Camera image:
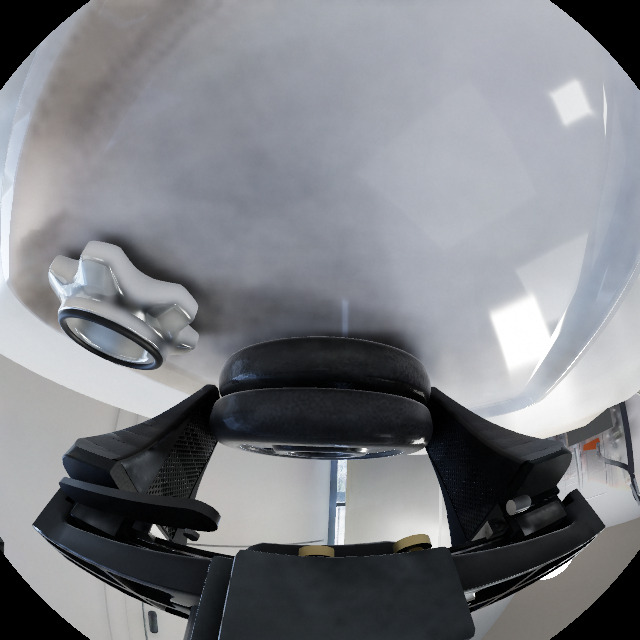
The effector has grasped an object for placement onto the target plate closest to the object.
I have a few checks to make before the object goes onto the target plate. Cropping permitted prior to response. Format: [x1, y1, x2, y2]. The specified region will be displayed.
[170, 230, 500, 560]
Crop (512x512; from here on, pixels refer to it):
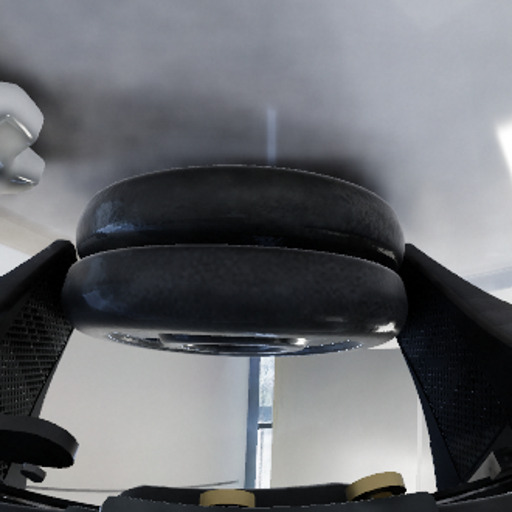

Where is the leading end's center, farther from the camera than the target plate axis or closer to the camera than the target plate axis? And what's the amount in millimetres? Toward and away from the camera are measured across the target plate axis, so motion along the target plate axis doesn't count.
Hard to tell from this view: somewhere between 4.0 mm closer and 6.0 mm farther. A closer look or another angle would help.

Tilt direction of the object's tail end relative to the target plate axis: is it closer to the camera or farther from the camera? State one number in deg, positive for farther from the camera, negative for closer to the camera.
-1
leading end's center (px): (234, 293)
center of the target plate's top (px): (236, 283)
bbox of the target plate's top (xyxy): [79, 234, 395, 306]
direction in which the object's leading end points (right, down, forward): [0.04, -0.84, 0.54]
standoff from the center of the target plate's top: 2.9 mm
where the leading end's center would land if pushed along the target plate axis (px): (235, 283)
